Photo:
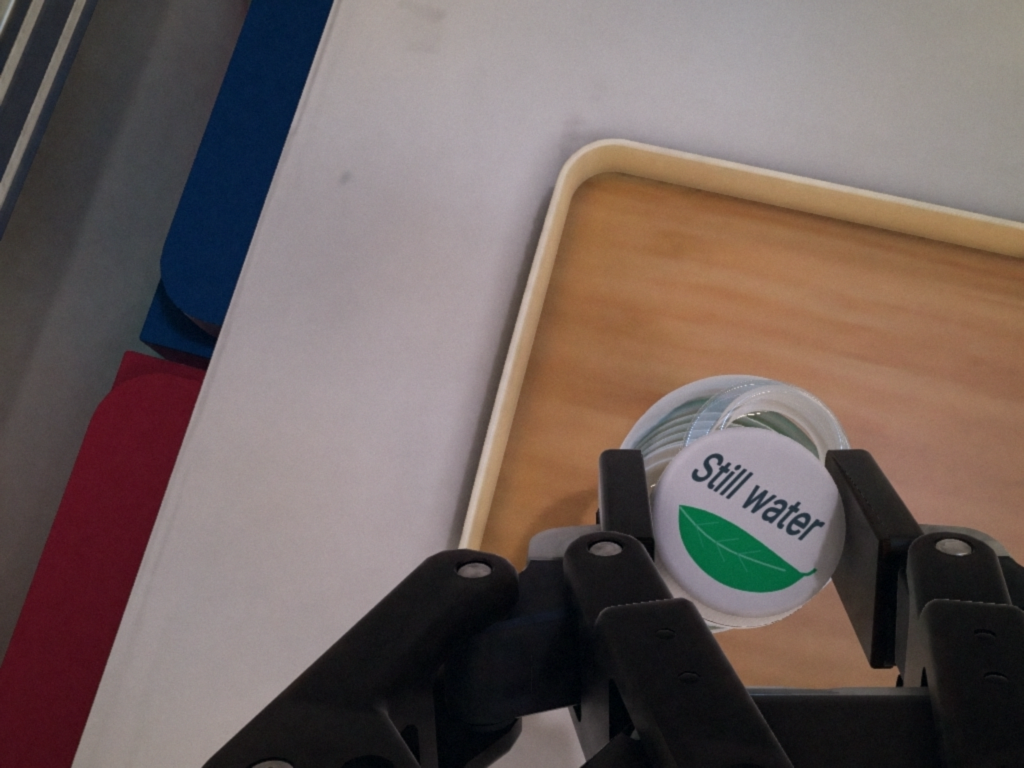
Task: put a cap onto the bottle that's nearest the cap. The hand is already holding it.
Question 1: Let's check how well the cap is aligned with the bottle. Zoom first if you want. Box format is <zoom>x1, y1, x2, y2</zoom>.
<zoom>480, 220, 990, 730</zoom>
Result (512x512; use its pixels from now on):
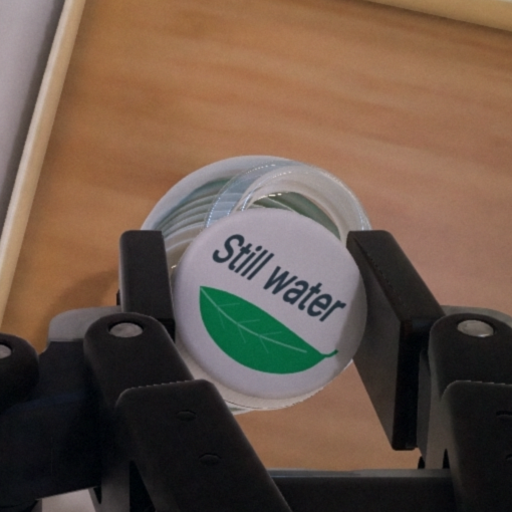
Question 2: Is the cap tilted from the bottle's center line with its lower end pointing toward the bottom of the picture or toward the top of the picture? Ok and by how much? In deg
down, 3°
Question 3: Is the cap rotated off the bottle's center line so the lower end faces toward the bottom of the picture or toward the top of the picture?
down
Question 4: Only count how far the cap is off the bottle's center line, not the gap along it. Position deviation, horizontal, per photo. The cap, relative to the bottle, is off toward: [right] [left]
Left
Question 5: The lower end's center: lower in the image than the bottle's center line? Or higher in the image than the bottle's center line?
lower
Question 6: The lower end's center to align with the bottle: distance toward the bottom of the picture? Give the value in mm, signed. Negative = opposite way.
-18.4
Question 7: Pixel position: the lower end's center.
x=257, y=315
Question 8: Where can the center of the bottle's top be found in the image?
x=300, y=228
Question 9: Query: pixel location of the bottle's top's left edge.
x=233, y=229
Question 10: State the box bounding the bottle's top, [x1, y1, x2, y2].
[233, 164, 367, 295]
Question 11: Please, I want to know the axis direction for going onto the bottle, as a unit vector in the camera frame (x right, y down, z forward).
[0.06, 0.23, 0.97]
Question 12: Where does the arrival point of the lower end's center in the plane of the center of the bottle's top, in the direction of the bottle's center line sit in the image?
x=245, y=324
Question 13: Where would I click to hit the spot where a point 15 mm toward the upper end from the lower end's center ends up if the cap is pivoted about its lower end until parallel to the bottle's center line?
x=269, y=305
